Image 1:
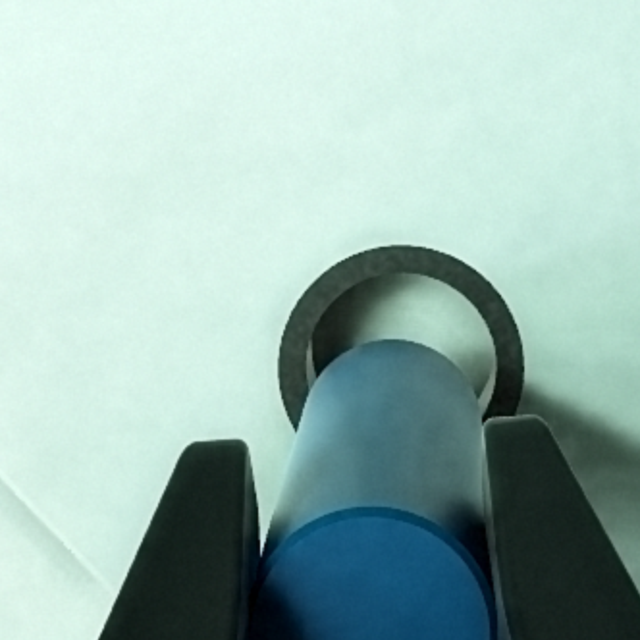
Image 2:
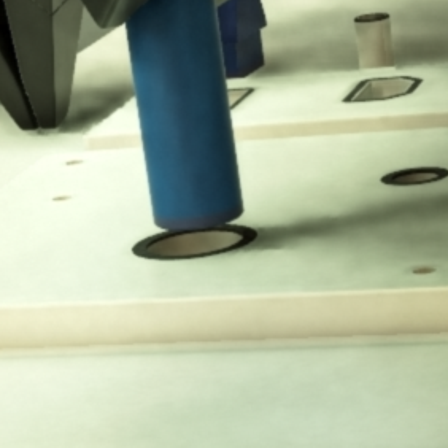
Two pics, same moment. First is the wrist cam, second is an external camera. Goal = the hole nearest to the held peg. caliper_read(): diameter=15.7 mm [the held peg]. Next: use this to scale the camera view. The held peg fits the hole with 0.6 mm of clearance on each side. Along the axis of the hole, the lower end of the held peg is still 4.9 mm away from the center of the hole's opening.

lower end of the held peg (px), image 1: (392, 428)
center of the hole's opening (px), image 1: (401, 367)
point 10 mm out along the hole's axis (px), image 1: (398, 396)
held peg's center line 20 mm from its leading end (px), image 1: (385, 496)
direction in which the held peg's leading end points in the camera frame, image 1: [-0.02, -0.01, 1.00]
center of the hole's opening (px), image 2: (194, 241)
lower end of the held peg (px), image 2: (199, 218)
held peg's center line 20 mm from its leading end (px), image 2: (183, 106)
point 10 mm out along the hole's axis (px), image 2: (186, 186)
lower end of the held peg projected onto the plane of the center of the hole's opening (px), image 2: (202, 246)
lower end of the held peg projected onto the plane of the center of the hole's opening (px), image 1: (393, 413)
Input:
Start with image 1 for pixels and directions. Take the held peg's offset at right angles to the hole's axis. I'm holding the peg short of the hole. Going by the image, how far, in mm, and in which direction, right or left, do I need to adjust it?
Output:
0.7 mm, right
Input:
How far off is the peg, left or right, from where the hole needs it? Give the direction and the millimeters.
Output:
0.7 mm left
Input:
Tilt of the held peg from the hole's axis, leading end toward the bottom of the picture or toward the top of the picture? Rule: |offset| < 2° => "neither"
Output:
neither
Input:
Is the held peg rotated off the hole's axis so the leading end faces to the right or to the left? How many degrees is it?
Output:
0°
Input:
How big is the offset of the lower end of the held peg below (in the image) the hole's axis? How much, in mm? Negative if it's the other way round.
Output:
4.1
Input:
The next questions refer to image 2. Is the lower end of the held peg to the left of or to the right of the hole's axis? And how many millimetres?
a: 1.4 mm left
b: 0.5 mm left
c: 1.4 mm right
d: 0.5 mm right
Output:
c
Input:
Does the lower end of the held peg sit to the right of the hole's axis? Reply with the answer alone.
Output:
yes
